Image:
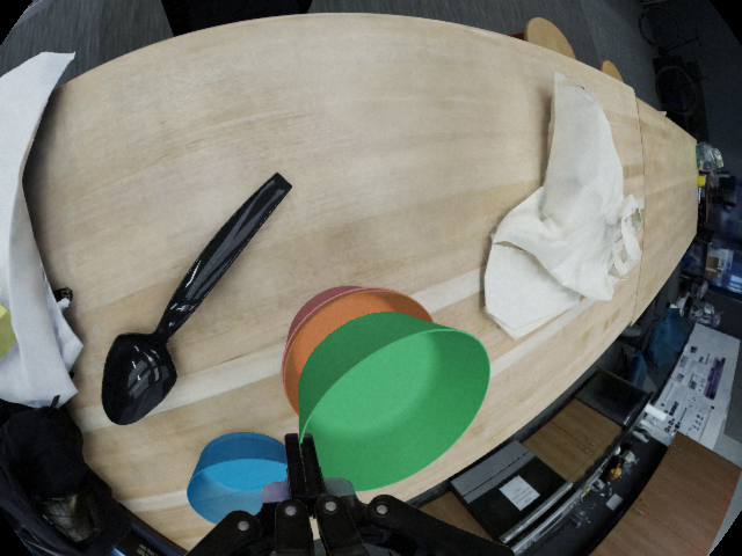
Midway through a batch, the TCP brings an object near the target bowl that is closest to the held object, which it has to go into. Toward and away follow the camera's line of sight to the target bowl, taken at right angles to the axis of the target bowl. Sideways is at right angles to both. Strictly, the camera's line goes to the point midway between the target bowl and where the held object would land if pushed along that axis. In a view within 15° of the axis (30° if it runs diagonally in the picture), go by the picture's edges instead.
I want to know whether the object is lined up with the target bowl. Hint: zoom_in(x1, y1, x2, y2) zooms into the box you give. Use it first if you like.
zoom_in(210, 220, 500, 510)
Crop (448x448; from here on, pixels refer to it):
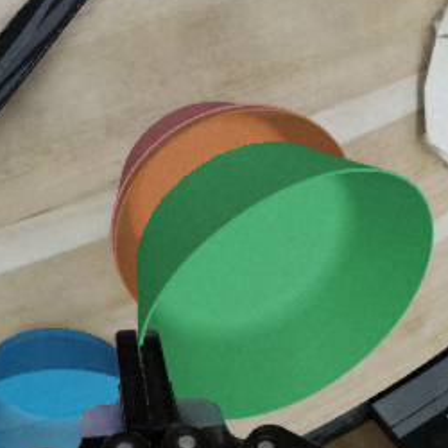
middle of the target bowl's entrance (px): [245, 233]
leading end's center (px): [247, 243]
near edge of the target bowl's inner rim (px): [174, 139]
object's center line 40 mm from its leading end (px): [295, 304]
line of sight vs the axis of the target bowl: 39 degrees
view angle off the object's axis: 46 degrees
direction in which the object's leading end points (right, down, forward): [-0.44, -0.32, 0.84]
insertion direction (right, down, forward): [-0.40, -0.24, 0.89]
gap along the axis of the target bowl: 1.54 cm
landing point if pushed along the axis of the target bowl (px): [233, 225]
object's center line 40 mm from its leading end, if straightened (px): [291, 299]
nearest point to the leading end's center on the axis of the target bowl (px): [258, 251]
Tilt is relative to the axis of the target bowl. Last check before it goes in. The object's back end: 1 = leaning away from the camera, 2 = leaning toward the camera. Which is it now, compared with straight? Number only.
1
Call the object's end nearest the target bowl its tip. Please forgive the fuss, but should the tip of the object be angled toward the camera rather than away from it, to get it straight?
No
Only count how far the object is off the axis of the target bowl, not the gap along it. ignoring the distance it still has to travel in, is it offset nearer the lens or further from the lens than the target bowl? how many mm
nearer the lens, 7.4 mm
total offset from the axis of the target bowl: 0.76 cm
